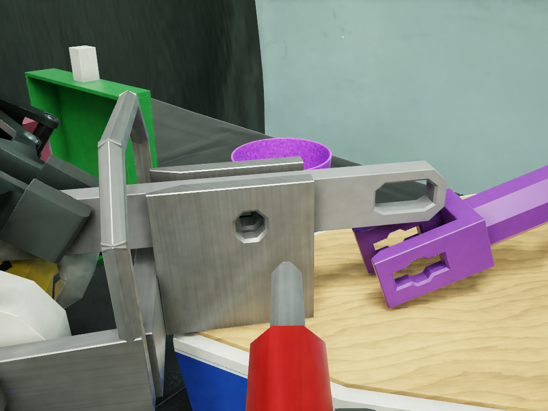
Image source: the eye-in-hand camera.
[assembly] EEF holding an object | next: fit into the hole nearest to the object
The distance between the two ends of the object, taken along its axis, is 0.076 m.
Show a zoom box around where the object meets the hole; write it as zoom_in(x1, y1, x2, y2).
zoom_in(180, 180, 360, 360)
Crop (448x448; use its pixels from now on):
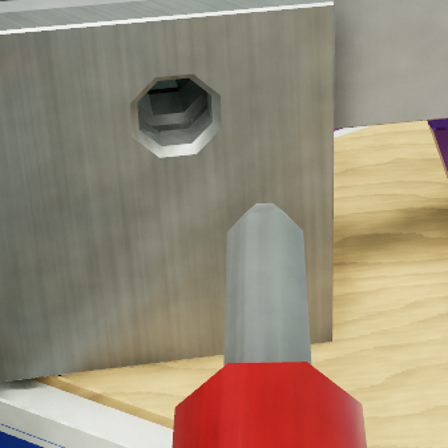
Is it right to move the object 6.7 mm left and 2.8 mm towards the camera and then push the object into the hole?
No. Tilt the object's tail end 9° right, pivoting on its leading end. Then make that move, and push it straight in.
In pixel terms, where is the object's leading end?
(264, 218)
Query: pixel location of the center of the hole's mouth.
(176, 115)
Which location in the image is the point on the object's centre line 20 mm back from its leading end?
(267, 334)
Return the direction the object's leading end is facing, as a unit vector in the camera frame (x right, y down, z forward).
[0.01, -0.45, 0.89]
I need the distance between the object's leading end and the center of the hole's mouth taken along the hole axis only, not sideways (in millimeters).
22.7
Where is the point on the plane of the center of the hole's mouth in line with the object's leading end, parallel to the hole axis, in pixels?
(234, 120)
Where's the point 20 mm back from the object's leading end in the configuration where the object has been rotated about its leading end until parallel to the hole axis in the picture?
(300, 330)
